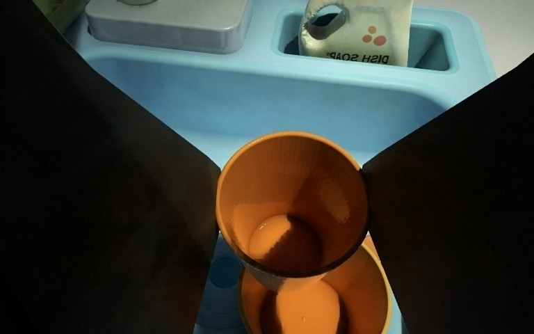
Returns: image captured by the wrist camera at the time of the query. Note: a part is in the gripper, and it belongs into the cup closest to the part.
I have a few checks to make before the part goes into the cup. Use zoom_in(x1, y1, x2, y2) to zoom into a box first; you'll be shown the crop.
zoom_in(120, 4, 450, 334)
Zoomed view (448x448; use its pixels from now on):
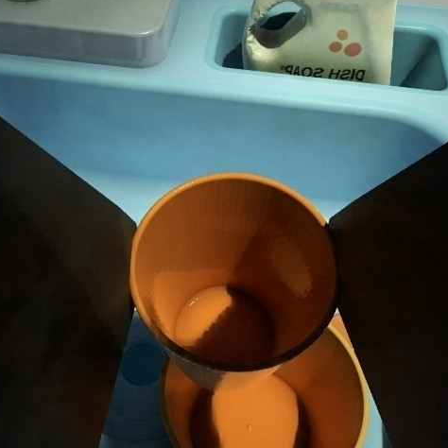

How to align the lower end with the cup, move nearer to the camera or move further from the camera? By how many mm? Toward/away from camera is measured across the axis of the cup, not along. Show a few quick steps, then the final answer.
Lower end at [224, 336], cup at [263, 386]
Gap along the axis ≈ 7.0 mm
Pushed straight in, it lands at [222, 346]
Its miss has a component of 27.7 px further from the camera
Scale that way ≈ 3.37 px/mm
Offset = 27.7 / 3.37 = 8.2 mm
Answer: nearer, 8.2 mm

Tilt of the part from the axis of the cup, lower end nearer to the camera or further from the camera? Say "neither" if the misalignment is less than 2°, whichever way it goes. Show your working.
Lower end at [224, 336]
50 mm back along its center line: [234, 266]
If it were straight, that would be at [238, 235]
The difference has a component of 30.4 px nearer to the camera
At about 4.23 px/mm, that's 30.4 / 4.23 = 7.2 mm
Its rear end leans asin(7.2 / 50) = 8° that way, so its lower end points further from the camera
Answer: further

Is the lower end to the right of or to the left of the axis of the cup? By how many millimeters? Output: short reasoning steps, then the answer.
Lower end at [224, 336], cup at [263, 386]
Gap along the axis ≈ 7.0 mm
Pushed straight in, it lands at [222, 346]
Its miss has a component of 48.7 px to the left
Scale that way ≈ 3.55 px/mm
Offset = 48.7 / 3.55 = 13.7 mm
Answer: left, 13.7 mm
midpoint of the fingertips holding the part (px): [226, 241]
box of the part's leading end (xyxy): [170, 286, 278, 392]
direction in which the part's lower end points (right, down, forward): [0.00, 0.47, 0.88]
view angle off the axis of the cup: 20°
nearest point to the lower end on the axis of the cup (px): [266, 377]
